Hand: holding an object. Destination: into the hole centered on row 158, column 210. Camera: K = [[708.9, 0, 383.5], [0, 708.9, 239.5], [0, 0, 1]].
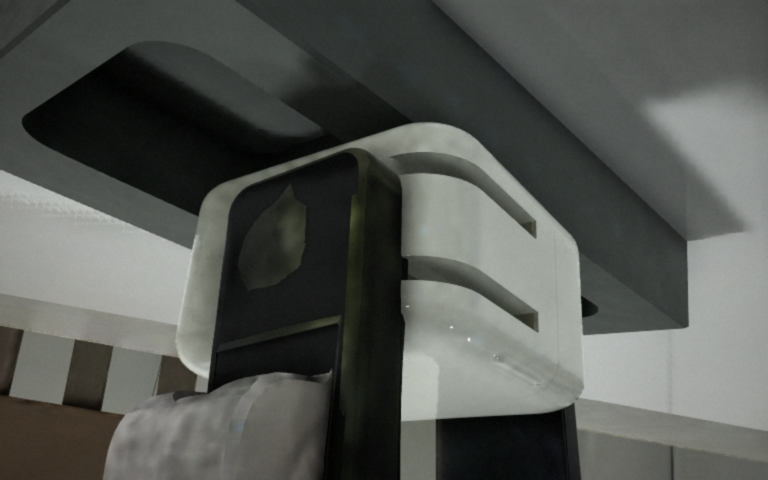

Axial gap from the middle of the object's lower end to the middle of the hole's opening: 4.4 mm
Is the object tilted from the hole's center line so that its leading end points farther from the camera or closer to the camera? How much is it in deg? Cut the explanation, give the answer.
3° farther
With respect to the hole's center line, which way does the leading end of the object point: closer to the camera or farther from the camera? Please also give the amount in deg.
3° farther
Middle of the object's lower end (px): x=396, y=209
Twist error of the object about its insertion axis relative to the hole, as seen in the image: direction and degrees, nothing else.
clockwise 7°
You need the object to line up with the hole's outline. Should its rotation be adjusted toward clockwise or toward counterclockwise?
It should be adjusted toward counterclockwise.
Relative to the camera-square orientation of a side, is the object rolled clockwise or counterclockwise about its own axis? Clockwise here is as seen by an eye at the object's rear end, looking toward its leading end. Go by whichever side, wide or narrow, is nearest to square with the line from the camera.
Counterclockwise
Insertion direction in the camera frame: [0.14, -0.92, 0.37]
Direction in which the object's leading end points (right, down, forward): [0.07, -0.91, 0.40]
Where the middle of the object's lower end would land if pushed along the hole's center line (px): x=400, y=184
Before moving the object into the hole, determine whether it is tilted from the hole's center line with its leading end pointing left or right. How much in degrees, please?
4° left
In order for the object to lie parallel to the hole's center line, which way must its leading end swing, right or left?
Right
